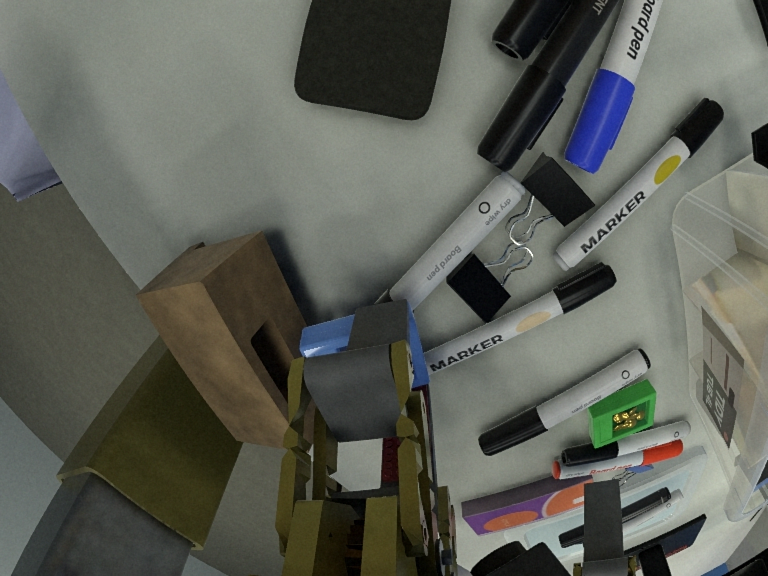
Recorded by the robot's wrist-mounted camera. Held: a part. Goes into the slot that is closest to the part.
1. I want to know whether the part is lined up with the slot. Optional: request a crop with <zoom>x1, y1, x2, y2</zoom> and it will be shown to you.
<zoom>210, 240, 470, 500</zoom>
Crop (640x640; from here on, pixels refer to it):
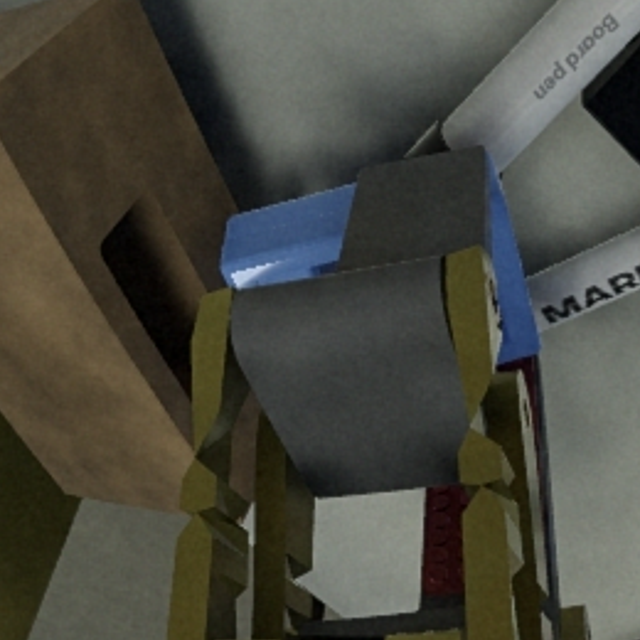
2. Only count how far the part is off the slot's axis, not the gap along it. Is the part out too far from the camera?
Yes
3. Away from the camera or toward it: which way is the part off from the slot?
away
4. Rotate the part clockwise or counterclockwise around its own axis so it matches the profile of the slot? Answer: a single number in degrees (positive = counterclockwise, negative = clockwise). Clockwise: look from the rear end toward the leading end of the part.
-3
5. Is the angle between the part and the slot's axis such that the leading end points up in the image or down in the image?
Down
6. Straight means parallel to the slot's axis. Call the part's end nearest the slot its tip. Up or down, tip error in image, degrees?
Down 13°
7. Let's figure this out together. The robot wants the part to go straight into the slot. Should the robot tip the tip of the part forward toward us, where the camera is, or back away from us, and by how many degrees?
Back away from us, 19 degrees.
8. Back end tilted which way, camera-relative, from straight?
Away from the camera.
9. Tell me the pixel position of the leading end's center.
(259, 319)
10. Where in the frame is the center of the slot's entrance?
(175, 307)
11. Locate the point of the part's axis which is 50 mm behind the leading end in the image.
(498, 258)
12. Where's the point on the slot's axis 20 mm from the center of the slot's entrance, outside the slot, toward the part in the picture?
(261, 307)
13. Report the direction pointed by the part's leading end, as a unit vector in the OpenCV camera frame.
[-0.96, 0.26, 0.03]
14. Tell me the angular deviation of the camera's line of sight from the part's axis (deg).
75°
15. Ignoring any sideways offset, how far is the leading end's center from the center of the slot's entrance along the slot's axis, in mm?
6.5 mm
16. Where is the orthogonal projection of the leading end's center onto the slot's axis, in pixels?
(202, 307)
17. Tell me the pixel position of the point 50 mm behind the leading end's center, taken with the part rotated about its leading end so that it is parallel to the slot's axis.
(490, 315)
